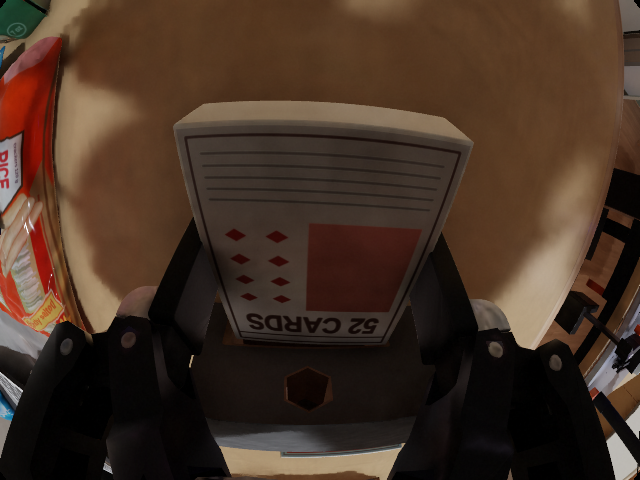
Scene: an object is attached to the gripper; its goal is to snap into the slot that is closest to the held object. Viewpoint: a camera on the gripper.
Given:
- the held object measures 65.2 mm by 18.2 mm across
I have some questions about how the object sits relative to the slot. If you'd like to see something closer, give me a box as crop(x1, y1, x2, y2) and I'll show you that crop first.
crop(70, 80, 420, 430)
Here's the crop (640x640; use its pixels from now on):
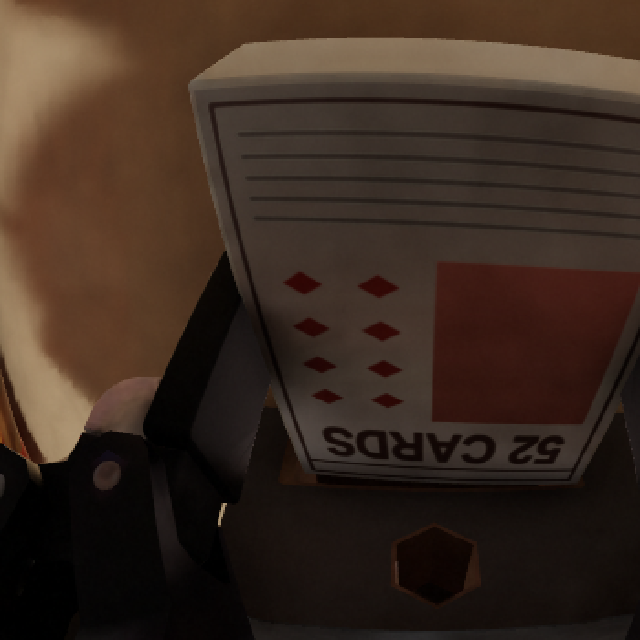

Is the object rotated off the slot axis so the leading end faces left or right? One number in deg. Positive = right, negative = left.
1

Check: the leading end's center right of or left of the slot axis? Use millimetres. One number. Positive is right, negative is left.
2

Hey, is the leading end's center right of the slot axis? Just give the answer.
Yes

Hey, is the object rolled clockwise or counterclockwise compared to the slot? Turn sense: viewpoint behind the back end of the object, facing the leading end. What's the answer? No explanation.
Clockwise

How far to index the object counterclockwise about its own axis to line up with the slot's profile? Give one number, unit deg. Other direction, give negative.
3

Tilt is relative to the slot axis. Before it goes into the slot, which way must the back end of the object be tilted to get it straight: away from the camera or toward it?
The back end must be tilted 9° away from the camera.

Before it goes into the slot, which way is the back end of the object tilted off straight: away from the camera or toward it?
The back end is tilted 9° toward the camera.

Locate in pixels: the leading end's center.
(442, 450)

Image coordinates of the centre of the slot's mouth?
(432, 456)

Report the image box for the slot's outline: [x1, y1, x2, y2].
[293, 422, 570, 484]

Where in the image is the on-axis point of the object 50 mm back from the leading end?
(451, 298)

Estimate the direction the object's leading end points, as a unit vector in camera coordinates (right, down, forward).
[-0.05, 0.74, 0.67]

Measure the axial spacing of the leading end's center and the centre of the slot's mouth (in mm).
2 mm

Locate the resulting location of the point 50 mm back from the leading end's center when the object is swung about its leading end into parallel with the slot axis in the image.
(457, 271)
